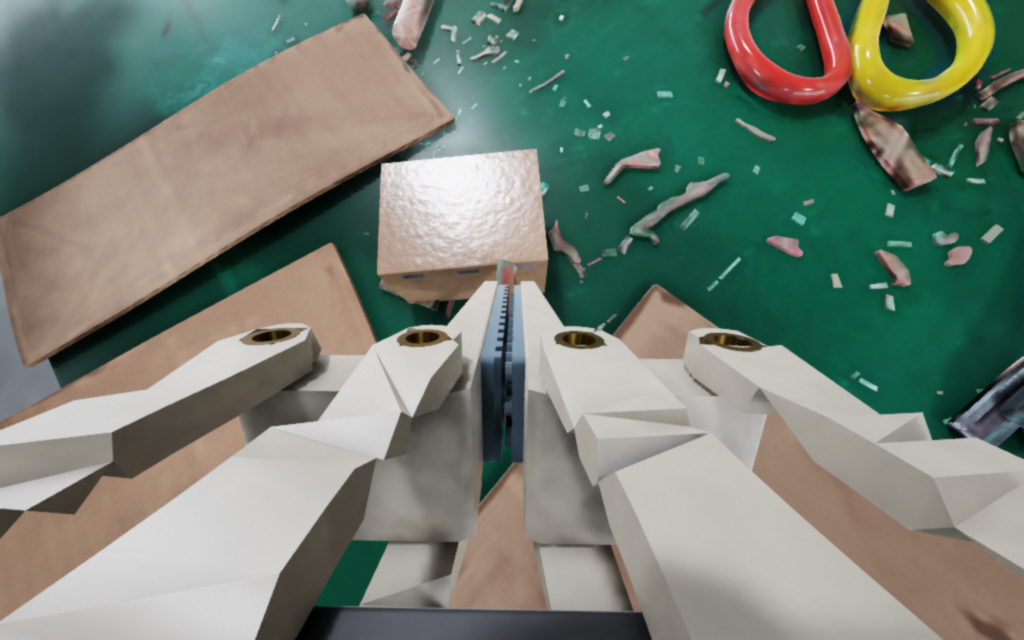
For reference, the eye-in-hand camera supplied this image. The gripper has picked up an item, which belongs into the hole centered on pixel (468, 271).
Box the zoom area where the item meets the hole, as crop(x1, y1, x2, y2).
crop(410, 190, 600, 380)
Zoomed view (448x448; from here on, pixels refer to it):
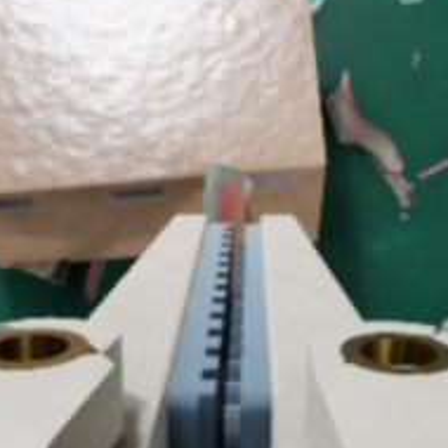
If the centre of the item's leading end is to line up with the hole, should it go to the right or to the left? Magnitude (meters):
left, 0.0133 m
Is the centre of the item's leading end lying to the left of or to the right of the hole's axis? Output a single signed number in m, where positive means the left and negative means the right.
-0.0133
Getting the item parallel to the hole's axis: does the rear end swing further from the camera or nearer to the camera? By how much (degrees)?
nearer, 2°
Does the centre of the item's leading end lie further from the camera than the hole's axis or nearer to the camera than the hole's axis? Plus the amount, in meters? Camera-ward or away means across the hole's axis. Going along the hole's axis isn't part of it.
nearer, 0.0114 m
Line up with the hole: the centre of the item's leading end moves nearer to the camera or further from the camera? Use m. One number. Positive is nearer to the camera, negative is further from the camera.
-0.0114
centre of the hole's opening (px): (137, 192)
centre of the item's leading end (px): (225, 165)
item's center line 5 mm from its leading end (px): (226, 198)
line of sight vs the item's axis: 66°
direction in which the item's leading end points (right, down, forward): [-0.05, -0.97, 0.24]
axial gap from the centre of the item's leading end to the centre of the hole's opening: 0.0015 m
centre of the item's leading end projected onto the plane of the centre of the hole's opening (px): (224, 156)
